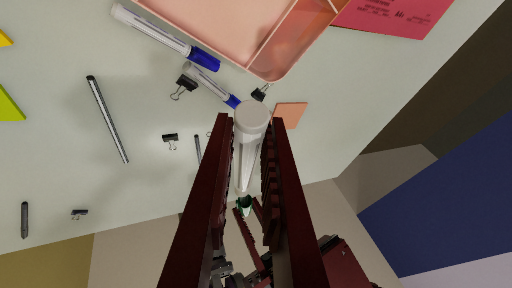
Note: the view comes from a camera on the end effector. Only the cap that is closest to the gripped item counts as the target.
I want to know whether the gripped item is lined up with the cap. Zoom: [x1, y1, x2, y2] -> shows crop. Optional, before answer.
[170, 150, 270, 250]
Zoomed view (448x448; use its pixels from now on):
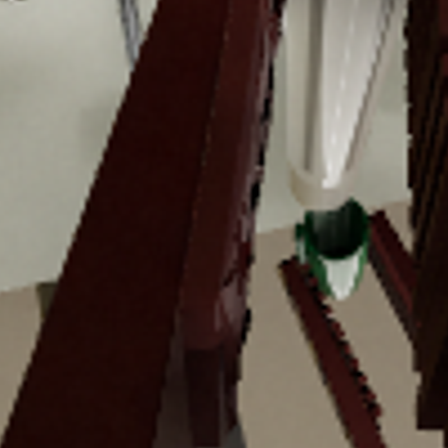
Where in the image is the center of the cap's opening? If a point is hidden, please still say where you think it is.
[335, 226]
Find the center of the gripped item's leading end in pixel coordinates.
[321, 180]
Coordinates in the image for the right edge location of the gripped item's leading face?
[354, 177]
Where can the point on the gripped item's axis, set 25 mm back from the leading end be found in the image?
[325, 148]
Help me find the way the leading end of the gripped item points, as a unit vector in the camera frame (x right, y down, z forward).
[-0.10, 0.44, 0.89]
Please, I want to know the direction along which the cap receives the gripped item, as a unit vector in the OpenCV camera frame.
[-0.03, 0.54, 0.84]
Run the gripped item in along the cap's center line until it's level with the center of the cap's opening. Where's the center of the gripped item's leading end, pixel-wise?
[325, 225]
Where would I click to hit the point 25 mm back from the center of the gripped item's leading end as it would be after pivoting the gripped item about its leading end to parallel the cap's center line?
[317, 133]
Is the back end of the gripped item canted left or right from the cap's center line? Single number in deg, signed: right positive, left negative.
3
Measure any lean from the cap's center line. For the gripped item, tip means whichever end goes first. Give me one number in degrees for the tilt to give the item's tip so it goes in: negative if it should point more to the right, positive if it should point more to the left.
-3°
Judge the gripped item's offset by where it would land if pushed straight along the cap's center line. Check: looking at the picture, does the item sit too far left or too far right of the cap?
Too far left
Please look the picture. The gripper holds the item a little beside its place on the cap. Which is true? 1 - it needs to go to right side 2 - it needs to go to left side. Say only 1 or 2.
1
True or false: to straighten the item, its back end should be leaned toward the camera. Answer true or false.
false
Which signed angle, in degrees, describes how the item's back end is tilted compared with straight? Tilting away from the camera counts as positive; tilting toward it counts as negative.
-7°
